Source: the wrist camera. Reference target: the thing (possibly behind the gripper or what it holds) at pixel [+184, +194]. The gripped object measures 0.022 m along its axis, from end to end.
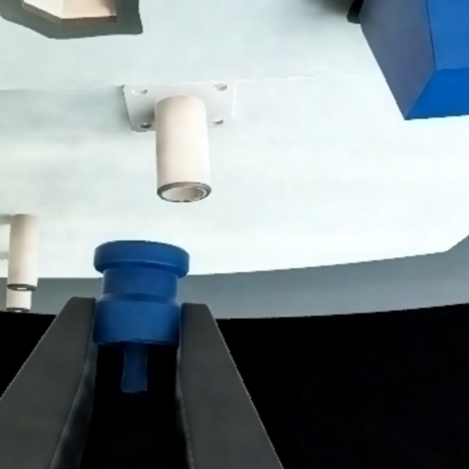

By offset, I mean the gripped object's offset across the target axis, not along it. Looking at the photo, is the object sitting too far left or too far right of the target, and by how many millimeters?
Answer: Too far left, 7 mm
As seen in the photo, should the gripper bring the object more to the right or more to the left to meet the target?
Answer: It should bring it more to the right.
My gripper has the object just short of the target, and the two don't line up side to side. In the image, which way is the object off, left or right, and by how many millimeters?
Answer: Left, 7 mm
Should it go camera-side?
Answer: Yes.
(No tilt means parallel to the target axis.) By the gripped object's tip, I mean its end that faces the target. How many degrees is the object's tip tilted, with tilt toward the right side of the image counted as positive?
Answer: 4°
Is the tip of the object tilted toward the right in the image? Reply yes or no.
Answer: yes
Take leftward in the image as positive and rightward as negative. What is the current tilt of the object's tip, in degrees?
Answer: -4°
